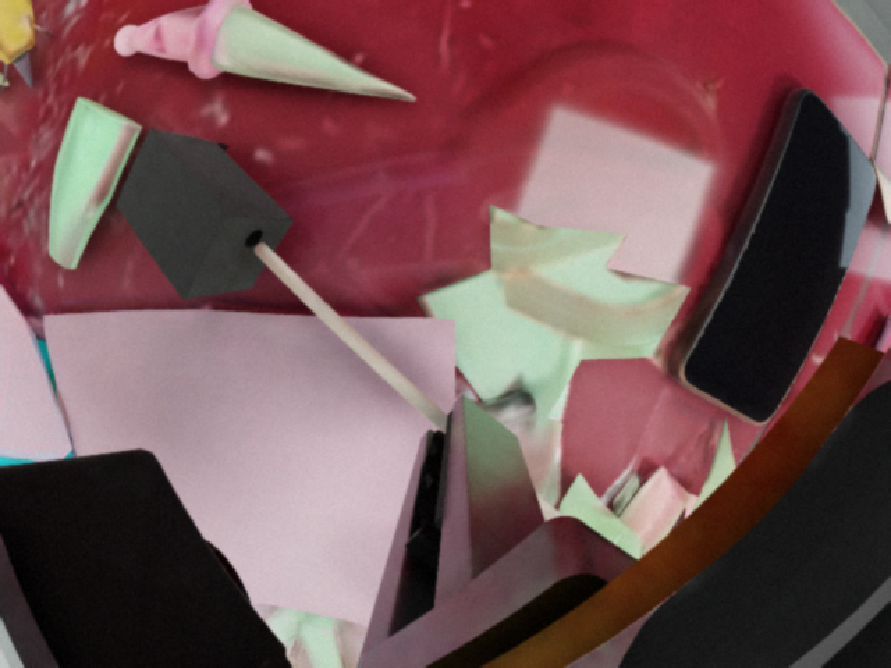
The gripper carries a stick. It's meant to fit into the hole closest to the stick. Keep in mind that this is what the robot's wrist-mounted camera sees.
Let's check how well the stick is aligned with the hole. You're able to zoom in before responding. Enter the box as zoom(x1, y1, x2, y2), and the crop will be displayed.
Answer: zoom(190, 200, 330, 340)
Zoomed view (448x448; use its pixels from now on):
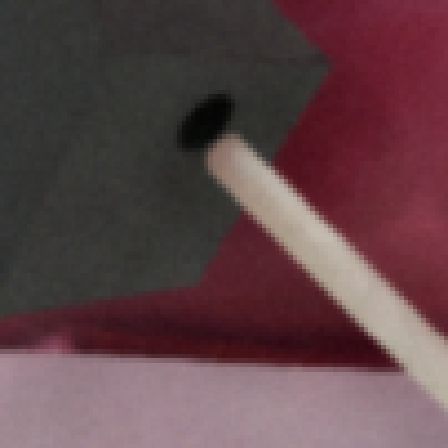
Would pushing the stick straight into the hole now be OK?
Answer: Yes. It's lined up and straight, so slide it straight in.
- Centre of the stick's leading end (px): (221, 150)
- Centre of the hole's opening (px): (206, 122)
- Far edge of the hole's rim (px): (218, 135)
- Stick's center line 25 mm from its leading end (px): (395, 324)
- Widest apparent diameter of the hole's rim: 71 px
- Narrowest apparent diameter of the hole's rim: 35 px
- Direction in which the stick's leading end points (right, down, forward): [-0.74, -0.66, 0.08]
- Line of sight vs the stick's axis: 59 degrees
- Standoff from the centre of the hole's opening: 3.2 mm
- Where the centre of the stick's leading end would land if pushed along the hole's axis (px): (201, 129)
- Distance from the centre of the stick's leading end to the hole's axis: 0.8 mm
